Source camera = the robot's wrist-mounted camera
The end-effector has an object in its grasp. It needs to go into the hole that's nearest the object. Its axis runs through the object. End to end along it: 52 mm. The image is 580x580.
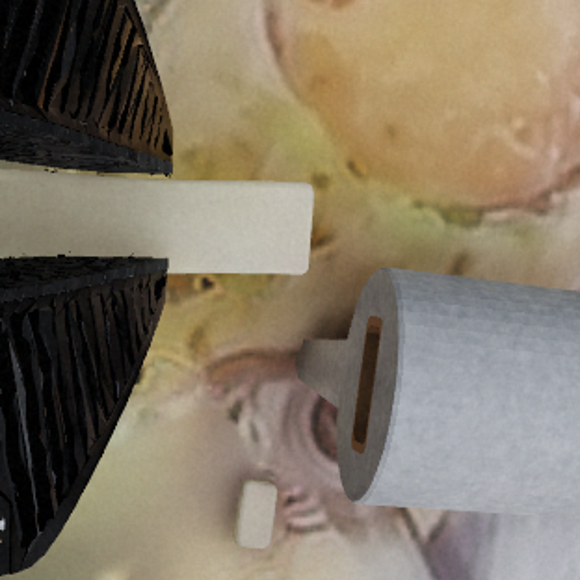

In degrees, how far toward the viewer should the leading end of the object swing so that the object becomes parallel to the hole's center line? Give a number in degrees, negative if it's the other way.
-2
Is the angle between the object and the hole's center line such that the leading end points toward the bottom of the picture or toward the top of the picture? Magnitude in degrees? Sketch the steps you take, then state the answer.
Leading end at [311, 228]
30 mm back along its center line: [55, 219]
If it were straight, that would be at [57, 195]
The difference has a component of 24.2 px toward the bottom of the picture
At about 8.43 px/mm, that's 24.2 / 8.43 = 2.9 mm
Its tail end leans asin(2.9 / 30) = 6° that way, so its leading end points toward the top of the picture
Answer: 6° up
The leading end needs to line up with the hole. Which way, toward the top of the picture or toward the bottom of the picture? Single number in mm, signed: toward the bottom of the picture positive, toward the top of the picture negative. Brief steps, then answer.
Leading end at [311, 228], hole at [366, 383]
Gap along the axis ≈ 9.0 mm
Pushed straight in, it lands at [381, 238]
Its miss has a component of 146.7 px toward the top of the picture
Scale that way ≈ 7.89 px/mm
Offset = 146.7 / 7.89 = 18.6 mm
Answer: 18.6
